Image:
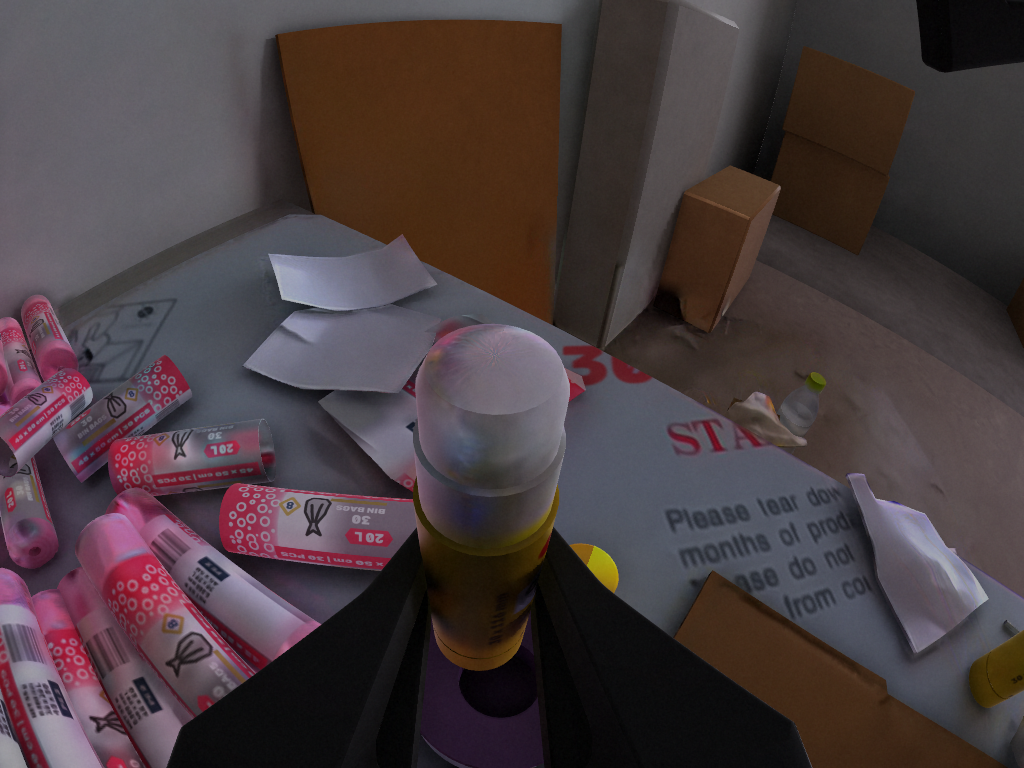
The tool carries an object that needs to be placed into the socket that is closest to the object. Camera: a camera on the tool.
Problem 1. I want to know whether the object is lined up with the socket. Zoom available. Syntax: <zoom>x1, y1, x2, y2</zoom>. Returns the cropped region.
<zoom>260, 368, 660, 768</zoom>
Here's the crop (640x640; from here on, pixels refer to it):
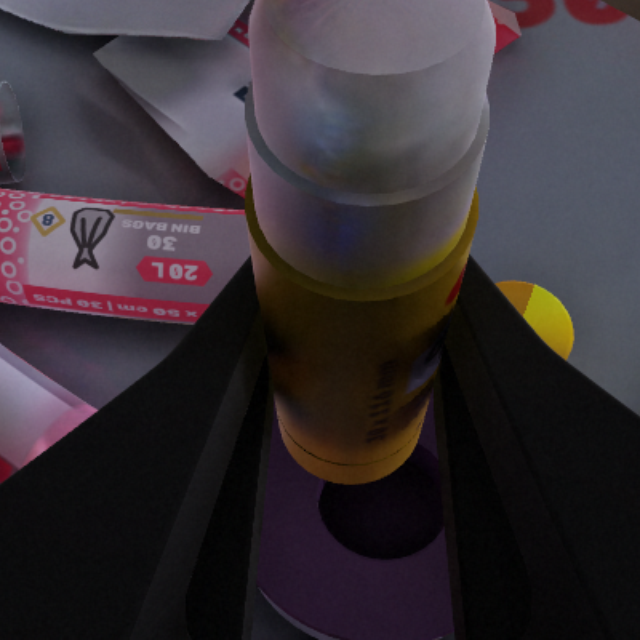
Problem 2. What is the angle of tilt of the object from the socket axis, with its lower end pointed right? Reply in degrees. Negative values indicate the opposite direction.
1
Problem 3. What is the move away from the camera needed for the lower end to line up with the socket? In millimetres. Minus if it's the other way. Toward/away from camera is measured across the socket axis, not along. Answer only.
-7
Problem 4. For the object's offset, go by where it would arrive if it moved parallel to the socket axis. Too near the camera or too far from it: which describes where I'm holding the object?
Too far from it.
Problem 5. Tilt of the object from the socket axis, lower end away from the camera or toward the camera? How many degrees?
1° toward
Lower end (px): [350, 418]
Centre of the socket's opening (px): [384, 495]
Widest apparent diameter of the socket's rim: 134 px
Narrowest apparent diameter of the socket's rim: 124 px
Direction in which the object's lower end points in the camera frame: [-0.07, 0.74, 0.67]
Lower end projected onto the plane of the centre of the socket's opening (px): [347, 457]
